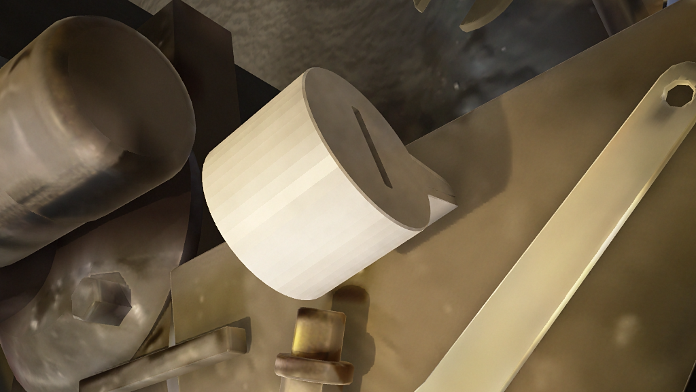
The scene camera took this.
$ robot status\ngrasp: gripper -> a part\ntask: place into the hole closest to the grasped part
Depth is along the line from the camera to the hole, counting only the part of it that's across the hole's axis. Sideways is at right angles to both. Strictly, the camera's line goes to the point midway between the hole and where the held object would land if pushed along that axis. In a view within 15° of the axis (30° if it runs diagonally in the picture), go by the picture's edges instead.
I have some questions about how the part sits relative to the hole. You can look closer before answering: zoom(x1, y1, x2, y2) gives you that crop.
zoom(190, 0, 570, 380)
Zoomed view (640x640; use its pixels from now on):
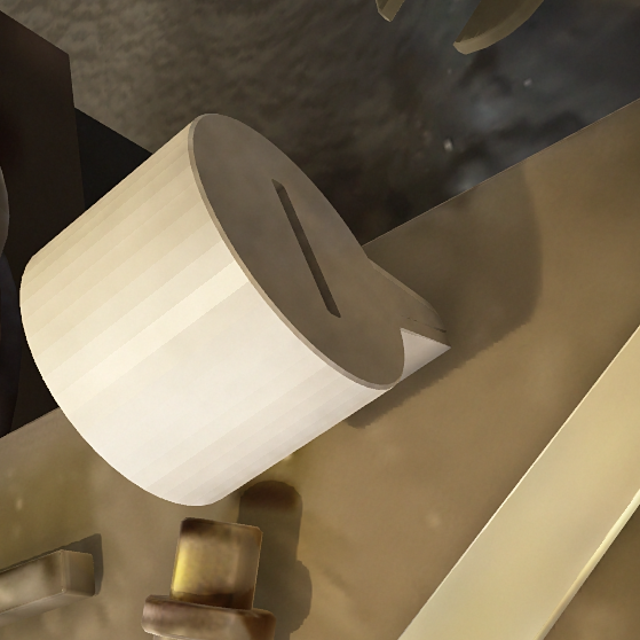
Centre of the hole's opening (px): [305, 245]
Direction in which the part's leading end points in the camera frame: [-0.53, 0.84, 0.10]
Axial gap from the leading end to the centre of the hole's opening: 36.3 mm
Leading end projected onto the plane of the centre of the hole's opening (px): [228, 187]
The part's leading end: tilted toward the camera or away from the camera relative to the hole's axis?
Toward
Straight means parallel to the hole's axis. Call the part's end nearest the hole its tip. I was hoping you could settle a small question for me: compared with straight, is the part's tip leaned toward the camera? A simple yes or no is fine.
Yes
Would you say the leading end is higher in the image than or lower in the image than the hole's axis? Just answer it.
Higher
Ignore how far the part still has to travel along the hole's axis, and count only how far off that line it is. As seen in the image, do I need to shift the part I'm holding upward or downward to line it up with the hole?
downward
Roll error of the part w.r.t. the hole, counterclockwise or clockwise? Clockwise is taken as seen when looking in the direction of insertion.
Counterclockwise
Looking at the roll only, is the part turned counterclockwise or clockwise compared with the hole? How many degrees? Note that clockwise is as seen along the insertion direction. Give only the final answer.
2° counterclockwise
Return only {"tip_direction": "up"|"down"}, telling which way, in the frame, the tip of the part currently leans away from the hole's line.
{"tip_direction": "down"}
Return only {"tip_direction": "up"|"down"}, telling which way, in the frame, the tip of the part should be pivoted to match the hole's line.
{"tip_direction": "up"}
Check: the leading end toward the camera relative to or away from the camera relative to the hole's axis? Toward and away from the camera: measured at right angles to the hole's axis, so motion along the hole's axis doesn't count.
Toward
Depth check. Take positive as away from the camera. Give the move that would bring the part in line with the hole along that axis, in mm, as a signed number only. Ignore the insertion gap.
+12.2
